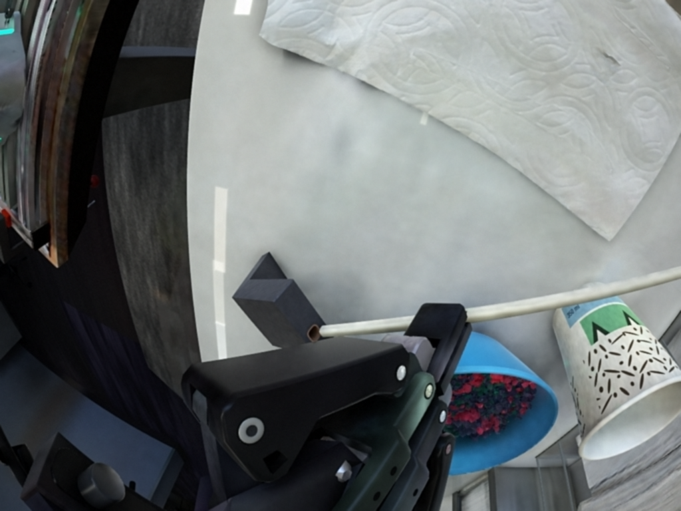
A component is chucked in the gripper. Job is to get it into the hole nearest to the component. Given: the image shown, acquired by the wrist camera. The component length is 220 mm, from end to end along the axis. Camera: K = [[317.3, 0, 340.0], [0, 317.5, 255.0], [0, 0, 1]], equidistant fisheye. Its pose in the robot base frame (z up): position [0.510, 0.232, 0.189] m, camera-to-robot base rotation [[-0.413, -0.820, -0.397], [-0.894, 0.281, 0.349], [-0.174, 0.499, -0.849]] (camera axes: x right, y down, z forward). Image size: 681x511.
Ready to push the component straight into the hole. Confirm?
No. Swing the component's rear end 10 deg down in the image and 6 deg toward the camera, pivoting on its leading end. Shift the component 0.19 cm down in the image and 0.28 cm toward the camera. Then slide it straight in.
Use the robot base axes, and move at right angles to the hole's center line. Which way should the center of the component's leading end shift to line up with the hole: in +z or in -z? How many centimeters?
+z, 0.28 cm
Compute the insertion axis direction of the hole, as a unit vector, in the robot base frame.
[-0.04, 0.90, -0.44]
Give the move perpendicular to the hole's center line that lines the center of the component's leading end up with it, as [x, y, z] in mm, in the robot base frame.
[1.0, 1.4, 2.8]
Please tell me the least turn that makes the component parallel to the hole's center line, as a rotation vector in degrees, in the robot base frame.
[-12, -1, -1]
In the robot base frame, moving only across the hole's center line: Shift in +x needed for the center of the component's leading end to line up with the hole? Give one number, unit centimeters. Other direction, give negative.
0.10
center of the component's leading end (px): [322, 331]
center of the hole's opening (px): [314, 333]
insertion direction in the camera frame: [-0.71, 0.06, 0.70]
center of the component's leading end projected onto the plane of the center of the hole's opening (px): [318, 330]
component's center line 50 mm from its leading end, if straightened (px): [396, 342]
